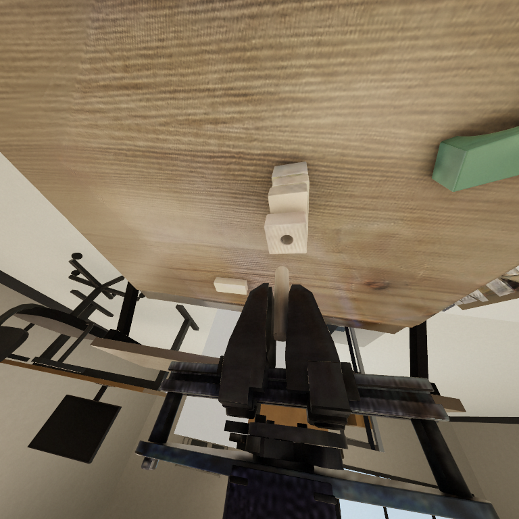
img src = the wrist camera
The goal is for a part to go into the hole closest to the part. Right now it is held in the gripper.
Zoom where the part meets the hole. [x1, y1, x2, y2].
[230, 230, 350, 350]
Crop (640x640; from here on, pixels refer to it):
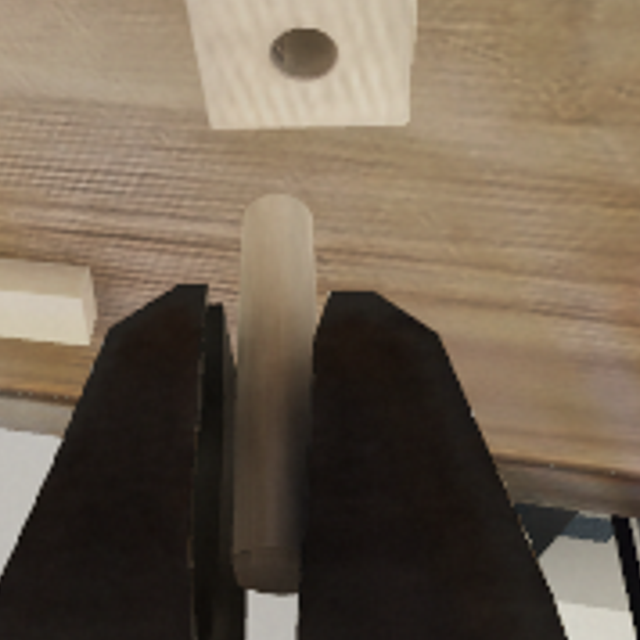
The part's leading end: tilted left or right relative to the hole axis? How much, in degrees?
Left, 3°
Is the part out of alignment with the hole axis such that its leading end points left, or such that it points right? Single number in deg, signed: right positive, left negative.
-3
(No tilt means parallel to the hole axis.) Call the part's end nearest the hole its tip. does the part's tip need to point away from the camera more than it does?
no
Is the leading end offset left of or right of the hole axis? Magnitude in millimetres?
Left, 2.1 mm
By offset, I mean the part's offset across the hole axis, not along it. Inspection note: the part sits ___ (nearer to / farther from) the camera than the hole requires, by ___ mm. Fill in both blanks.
Farther from, 8.8 mm
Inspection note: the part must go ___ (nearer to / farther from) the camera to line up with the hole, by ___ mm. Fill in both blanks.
Nearer to, 8.8 mm
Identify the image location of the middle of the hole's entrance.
(303, 56)
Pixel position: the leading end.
(277, 218)
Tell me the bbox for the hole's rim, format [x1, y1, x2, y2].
[269, 29, 337, 81]
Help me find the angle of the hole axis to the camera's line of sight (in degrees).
39°
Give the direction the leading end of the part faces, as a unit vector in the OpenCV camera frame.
[0.11, -0.63, 0.77]
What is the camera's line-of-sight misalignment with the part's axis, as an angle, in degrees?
43°
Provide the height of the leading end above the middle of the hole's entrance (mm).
23.6 mm
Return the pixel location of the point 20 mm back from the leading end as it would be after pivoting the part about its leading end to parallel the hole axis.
(268, 347)
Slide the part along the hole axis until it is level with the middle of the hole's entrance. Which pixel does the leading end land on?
(286, 100)
